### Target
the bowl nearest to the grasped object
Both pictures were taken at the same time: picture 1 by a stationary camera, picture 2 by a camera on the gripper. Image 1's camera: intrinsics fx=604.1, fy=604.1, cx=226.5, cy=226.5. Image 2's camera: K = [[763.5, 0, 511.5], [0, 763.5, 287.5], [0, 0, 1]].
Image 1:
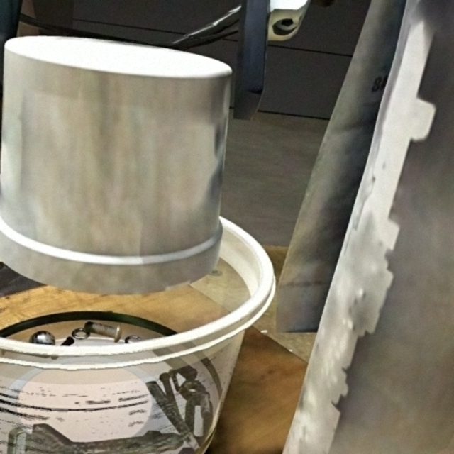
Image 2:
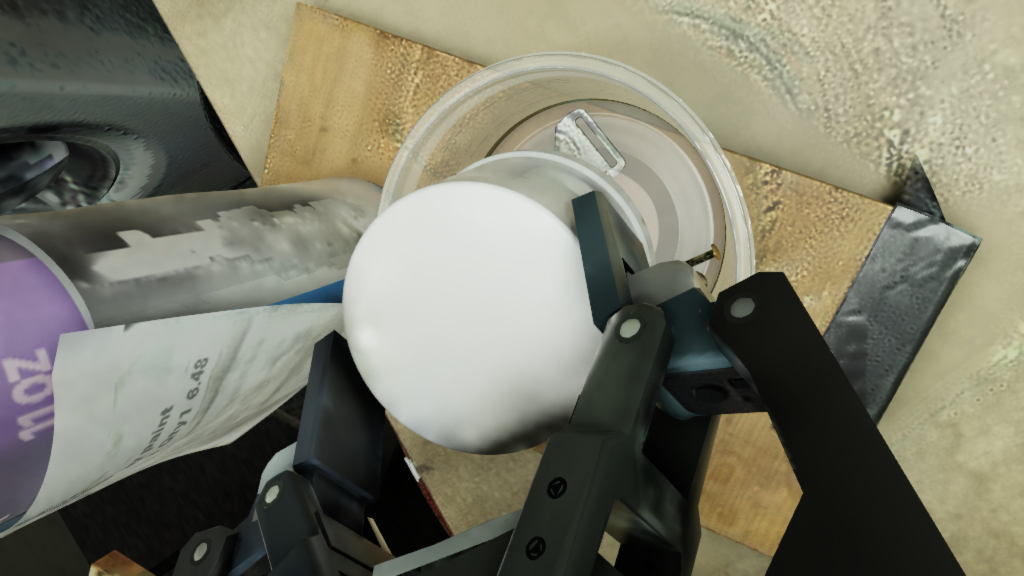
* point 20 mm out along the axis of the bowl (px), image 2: [531, 270]
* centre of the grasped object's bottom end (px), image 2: [535, 269]
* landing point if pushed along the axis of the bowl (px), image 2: [537, 268]
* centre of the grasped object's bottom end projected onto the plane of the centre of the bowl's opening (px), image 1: [110, 248]
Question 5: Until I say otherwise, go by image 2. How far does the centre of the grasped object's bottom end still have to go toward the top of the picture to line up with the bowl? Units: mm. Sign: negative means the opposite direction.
3.2
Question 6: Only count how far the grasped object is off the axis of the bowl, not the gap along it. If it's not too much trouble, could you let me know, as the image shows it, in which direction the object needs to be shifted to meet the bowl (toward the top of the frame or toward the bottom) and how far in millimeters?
Toward the top of the frame, 3.2 mm
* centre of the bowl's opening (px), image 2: [550, 258]
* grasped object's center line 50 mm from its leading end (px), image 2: [480, 314]
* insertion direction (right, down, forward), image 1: [-0.13, 0.91, 0.40]
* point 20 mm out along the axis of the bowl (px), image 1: [97, 190]
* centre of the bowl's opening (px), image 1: [94, 248]
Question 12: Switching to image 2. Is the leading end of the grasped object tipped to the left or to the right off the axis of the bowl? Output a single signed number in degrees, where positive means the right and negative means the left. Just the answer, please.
-1
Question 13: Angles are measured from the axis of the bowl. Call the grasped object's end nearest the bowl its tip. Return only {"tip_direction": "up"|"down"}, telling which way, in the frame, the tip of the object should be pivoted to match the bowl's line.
{"tip_direction": "down"}
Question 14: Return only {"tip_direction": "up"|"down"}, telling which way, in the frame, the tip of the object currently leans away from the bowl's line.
{"tip_direction": "up"}
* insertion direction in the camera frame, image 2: [0.30, -0.20, 0.93]
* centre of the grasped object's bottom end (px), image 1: [110, 241]
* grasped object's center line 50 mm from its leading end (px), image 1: [121, 85]
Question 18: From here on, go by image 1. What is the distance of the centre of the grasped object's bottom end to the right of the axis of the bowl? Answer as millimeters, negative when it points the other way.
4.9
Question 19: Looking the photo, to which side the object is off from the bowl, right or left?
Right
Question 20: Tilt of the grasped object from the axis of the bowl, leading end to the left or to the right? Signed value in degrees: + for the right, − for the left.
0
